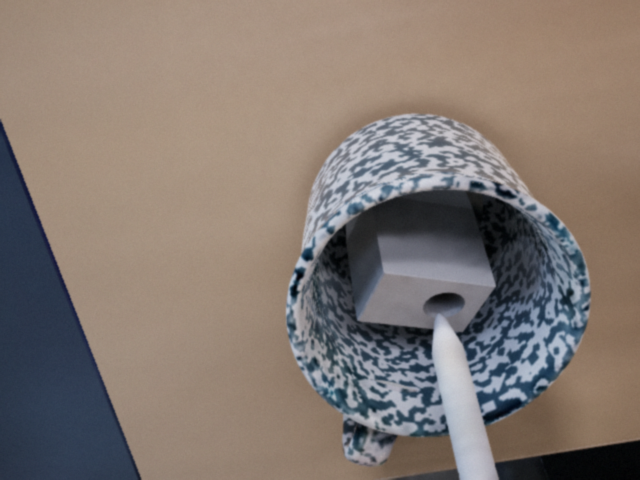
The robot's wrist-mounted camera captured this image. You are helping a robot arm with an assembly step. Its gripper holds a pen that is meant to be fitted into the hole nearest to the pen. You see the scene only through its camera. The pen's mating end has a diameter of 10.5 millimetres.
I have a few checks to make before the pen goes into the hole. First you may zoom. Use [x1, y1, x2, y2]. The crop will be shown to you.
[360, 260, 510, 410]
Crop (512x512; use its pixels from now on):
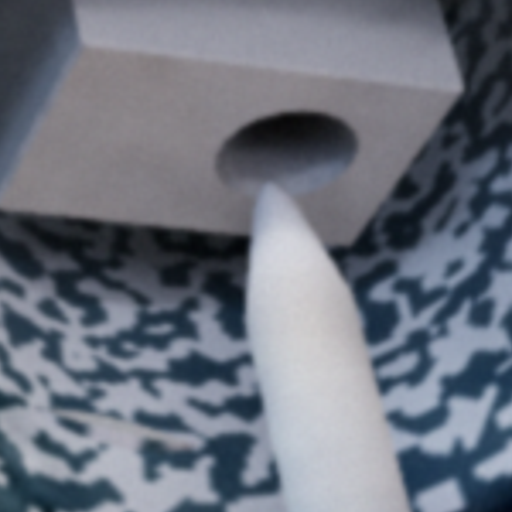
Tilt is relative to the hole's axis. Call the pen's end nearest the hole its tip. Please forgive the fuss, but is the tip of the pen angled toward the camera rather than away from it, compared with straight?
No
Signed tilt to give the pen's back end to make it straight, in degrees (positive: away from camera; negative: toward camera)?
+6°
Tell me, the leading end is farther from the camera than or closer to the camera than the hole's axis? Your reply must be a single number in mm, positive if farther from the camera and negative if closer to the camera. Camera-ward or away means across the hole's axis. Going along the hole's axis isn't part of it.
2.9
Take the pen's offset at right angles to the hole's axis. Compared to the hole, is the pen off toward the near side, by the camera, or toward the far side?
Toward the far side, 2.9 mm.
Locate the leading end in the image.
[269, 186]
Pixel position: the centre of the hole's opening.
[286, 155]
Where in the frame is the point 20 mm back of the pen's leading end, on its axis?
[308, 345]
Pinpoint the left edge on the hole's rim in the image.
[215, 171]
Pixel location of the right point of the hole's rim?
[358, 140]
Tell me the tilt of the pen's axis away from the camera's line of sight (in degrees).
50
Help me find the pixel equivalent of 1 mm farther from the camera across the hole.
5.9
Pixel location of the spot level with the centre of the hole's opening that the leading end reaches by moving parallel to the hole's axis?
[267, 177]
